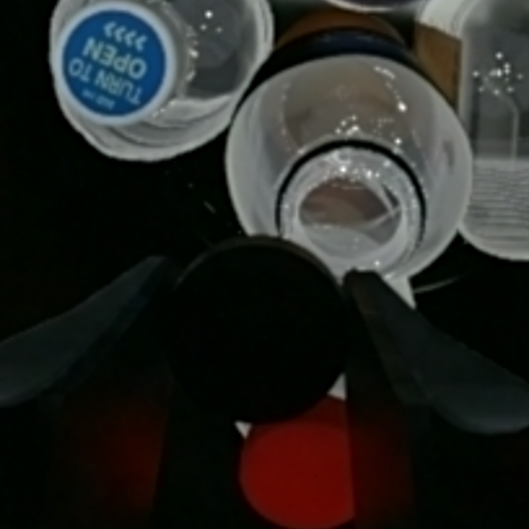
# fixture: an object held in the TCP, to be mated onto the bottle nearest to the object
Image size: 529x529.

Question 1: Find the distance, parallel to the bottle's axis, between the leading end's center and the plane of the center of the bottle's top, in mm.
20.9 mm
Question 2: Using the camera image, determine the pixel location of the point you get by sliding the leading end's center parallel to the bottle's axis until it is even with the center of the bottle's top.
(269, 280)
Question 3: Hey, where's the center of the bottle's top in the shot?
(350, 231)
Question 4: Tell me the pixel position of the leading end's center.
(258, 321)
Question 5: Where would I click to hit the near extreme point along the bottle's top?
(359, 167)
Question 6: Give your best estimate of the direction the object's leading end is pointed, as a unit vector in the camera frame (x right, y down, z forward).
[0.00, -0.04, 1.00]
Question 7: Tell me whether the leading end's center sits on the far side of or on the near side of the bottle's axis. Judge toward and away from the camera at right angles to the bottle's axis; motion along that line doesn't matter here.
Far side
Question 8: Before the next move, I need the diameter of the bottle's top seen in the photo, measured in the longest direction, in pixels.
132 px
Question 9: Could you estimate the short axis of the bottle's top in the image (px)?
124 px
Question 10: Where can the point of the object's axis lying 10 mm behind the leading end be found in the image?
(256, 337)
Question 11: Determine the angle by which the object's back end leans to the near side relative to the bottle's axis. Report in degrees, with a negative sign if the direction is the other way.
9
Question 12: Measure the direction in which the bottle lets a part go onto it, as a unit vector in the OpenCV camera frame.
[0.07, -0.18, 0.98]
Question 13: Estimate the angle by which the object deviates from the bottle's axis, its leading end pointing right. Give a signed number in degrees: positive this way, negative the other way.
-3
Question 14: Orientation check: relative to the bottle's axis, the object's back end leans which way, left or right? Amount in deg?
Right, 3°
